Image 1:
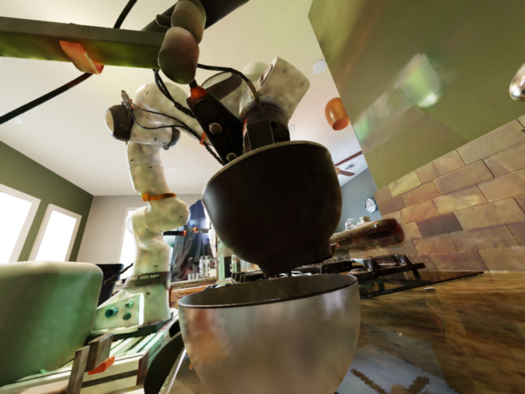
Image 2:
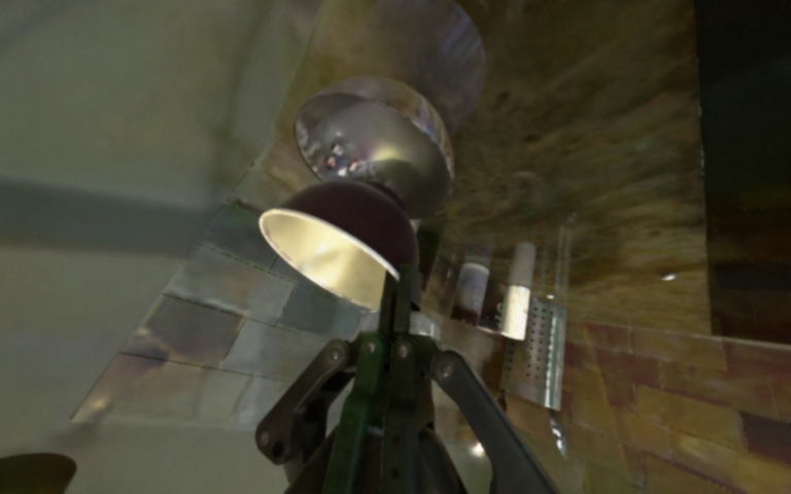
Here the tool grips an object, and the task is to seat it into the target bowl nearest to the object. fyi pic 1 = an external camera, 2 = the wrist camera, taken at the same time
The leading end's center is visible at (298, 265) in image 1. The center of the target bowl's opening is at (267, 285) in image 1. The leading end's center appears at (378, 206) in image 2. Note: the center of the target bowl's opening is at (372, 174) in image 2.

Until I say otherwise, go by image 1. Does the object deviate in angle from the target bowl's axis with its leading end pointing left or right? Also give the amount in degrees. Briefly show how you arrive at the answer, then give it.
Leading end at (298, 265)
50 mm back along its center line: (275, 205)
If it were straight, that would be at (286, 202)
The difference has a component of 12.0 px left
At about 1.19 px/mm, that's 12.0 / 1.19 = 10.1 mm
Its rear end leans asin(10.1 / 50) = 12° that way, so its leading end points right
=> 12 deg right
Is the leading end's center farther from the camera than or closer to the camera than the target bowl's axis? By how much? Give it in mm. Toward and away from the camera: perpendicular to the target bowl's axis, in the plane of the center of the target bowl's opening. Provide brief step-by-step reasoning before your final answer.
Image 1: leading end at (298, 265), target bowl at (267, 285)
Image 2: leading end at (378, 206), target bowl at (372, 174)
Let g be the gap along the axis, d the offset away from image 1's camera, and s the offset to the right in image 1
s ≈ 24.4 mm
In image 1 it looks 10.0 mm out along the axis: 1.0 g + 0.1 d - 0.01 s = 10.0
In image 2 it looks 15.3 mm across the axis (right is positive): 0.62 d + 0.78 s = 15.3
Solving: g = 10.8 mm, d = -6.0 mm
=> 6.0 mm closer
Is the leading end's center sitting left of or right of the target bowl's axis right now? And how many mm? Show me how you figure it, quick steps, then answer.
Leading end at (298, 265), target bowl at (267, 285)
Gap along the axis ≈ 10.9 mm
Pushed straight in, it lands at (301, 282)
Its miss has a component of 33.6 px right
Scale that way ≈ 1.38 px/mm
Offset = 33.6 / 1.38 = 24.3 mm
=> 24.3 mm right
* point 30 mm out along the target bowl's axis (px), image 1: (263, 244)
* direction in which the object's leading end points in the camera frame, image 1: [0.31, 0.87, -0.38]
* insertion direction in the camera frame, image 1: [0.12, 0.92, -0.37]
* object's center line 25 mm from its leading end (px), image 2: (363, 227)
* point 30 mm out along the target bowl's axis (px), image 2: (357, 207)
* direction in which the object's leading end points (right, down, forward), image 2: [0.41, -0.77, 0.50]
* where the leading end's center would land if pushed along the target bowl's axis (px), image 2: (382, 195)
